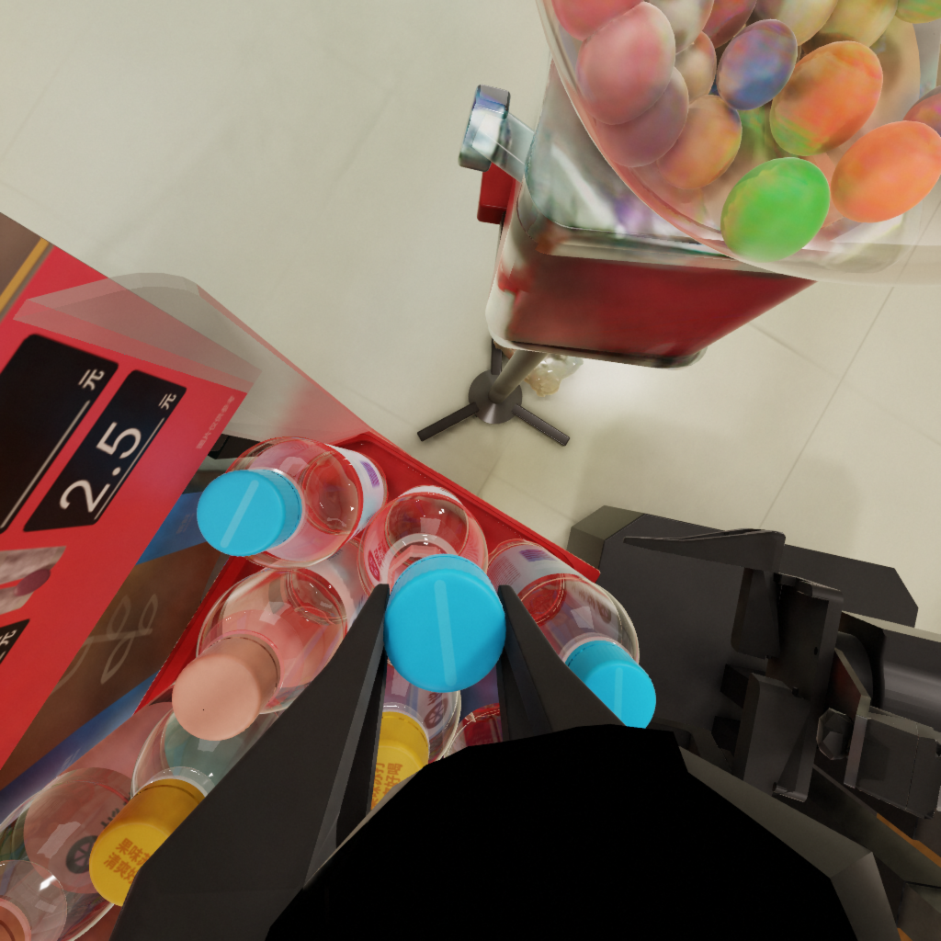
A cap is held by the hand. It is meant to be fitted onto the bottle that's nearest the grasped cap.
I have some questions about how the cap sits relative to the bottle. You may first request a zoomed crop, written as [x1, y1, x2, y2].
[310, 520, 520, 730]
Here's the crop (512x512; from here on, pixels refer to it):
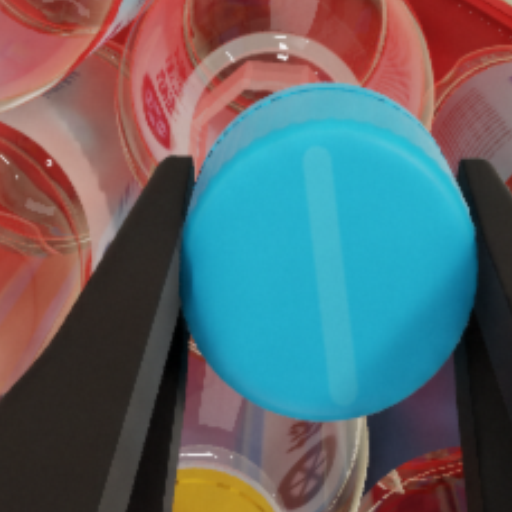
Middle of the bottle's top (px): (268, 161)
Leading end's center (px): (324, 215)
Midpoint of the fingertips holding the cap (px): (325, 194)
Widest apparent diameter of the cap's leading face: 269 px
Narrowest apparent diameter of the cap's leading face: 261 px
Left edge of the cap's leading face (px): (190, 218)
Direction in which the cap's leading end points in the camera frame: [-0.08, 0.01, 1.00]
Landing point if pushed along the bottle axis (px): (320, 143)
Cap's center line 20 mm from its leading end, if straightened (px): (328, 274)

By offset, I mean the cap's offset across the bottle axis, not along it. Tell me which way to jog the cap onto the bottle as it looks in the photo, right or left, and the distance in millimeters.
Left, 7.4 millimeters

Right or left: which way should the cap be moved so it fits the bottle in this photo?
left

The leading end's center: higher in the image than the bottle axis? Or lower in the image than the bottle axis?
Higher
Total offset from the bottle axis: 7.7 mm
